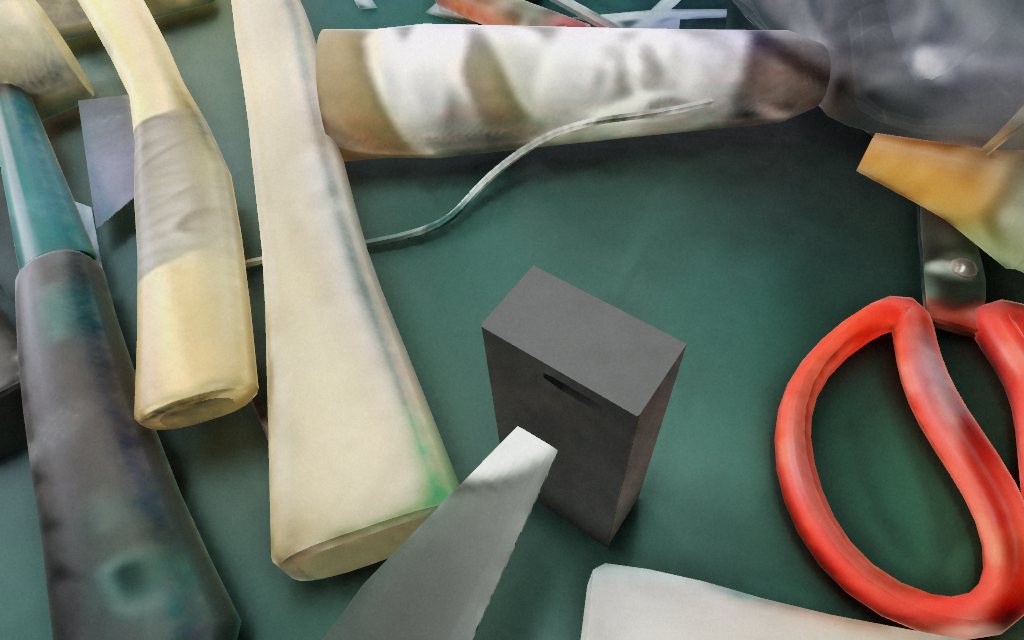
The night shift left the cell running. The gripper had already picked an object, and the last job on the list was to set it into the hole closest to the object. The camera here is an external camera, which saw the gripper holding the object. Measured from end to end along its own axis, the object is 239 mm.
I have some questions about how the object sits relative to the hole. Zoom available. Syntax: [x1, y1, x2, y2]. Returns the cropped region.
[370, 250, 760, 640]
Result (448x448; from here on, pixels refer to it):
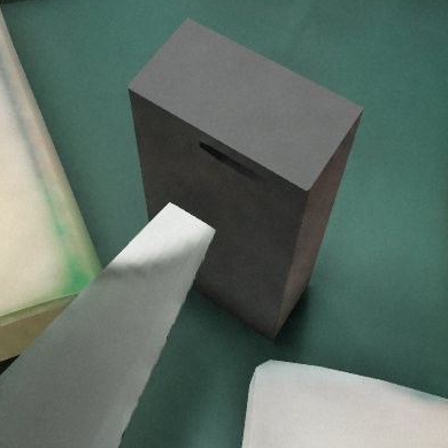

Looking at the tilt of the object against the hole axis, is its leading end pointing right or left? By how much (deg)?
Left, 4°

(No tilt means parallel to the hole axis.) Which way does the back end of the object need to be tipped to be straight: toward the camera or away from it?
The back end needs to be tipped toward the camera.

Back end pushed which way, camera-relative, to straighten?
Toward the camera.

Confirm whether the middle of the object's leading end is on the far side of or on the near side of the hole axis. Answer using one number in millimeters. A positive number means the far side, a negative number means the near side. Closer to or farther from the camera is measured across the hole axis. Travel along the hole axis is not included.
0.0

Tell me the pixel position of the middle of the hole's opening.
(232, 163)

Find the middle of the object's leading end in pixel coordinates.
(192, 216)

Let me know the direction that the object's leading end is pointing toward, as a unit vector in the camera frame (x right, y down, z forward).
[0.53, -0.74, 0.42]

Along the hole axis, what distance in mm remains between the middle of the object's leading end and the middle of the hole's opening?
10.7 mm

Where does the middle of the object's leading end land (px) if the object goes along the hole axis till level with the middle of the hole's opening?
(231, 163)
